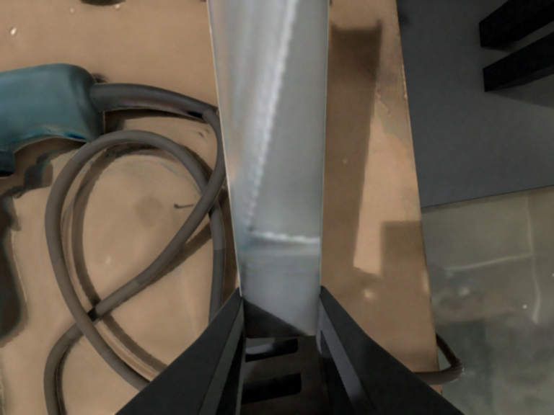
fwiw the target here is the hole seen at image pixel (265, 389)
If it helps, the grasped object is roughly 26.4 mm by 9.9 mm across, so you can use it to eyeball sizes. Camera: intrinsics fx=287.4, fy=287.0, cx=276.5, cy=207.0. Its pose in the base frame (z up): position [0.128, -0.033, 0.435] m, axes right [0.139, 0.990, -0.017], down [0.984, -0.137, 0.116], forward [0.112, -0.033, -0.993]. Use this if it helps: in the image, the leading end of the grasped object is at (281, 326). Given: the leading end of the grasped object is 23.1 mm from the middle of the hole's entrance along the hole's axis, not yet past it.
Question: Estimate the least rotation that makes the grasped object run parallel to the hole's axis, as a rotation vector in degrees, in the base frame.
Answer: [1, -18, 10]
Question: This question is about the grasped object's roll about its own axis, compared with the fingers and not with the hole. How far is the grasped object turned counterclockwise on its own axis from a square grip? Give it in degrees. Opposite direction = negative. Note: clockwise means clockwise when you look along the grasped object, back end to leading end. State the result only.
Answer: +1
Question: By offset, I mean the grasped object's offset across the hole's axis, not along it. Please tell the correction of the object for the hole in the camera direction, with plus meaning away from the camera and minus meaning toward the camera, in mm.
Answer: +2.0 mm
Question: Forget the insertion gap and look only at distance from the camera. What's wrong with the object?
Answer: Too close to the camera.
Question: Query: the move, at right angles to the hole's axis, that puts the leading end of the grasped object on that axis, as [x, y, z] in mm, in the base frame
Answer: [0.9, -11.2, 0.0]
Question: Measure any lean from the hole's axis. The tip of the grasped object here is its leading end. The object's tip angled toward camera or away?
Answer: away
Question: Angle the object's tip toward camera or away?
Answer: toward
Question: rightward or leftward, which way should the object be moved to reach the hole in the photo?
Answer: leftward
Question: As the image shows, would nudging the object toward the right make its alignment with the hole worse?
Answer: Yes
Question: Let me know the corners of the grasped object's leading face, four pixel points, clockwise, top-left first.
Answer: (246, 317), (316, 314), (320, 335), (244, 338)
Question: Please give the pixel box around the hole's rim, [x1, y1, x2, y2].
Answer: [228, 372, 302, 407]
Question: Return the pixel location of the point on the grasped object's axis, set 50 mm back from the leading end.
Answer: (276, 199)
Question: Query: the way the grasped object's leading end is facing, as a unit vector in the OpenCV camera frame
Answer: [0.04, 0.91, 0.41]
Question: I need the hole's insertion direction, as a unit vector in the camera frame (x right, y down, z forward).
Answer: [0.22, 0.97, 0.11]
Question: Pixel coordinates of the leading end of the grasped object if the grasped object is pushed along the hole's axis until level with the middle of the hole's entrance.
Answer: (295, 383)
